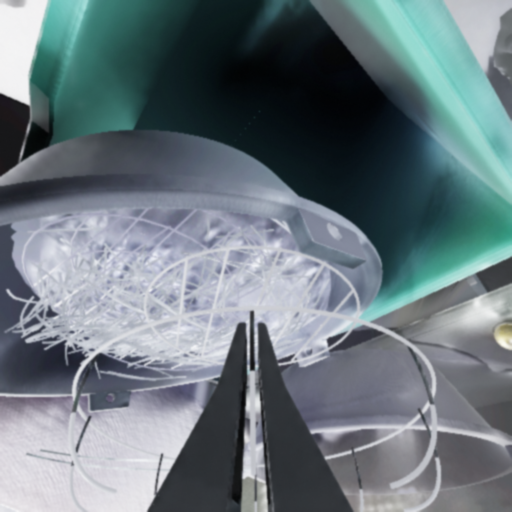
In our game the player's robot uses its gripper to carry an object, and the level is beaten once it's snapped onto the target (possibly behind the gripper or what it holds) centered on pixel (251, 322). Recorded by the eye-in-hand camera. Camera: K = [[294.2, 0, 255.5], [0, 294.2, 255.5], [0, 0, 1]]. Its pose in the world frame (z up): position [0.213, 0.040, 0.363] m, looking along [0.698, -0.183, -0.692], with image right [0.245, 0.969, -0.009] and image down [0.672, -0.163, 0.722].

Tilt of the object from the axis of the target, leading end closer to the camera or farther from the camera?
farther

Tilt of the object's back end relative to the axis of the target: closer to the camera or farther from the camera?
closer

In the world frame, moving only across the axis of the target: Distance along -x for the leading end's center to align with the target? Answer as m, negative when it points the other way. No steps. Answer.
0.009

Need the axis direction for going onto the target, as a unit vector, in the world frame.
[0.00, 0.00, -1.00]

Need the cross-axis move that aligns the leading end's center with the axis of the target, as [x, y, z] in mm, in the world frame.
[-8.8, -1.0, 0.0]

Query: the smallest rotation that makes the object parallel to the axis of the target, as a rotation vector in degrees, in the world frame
[3, 5, 0]

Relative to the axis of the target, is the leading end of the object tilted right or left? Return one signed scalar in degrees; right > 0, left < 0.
-1

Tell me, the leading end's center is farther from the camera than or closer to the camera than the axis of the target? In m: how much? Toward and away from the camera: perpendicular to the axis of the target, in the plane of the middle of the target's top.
farther, 0.008 m

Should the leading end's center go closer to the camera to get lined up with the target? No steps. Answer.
yes
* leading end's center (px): x=253, y=413
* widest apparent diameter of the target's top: 216 px
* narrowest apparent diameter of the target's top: 119 px
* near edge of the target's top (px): x=252, y=247
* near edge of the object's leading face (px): x=256, y=302
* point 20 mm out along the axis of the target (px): x=250, y=343
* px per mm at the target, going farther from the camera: 0.6
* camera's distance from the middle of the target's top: 26.9 cm
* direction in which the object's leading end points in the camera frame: [-0.01, -0.65, 0.76]
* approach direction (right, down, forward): [0.01, -0.72, 0.69]
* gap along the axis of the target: 0.072 m
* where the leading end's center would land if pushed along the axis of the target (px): x=254, y=327
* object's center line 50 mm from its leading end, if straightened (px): x=252, y=500
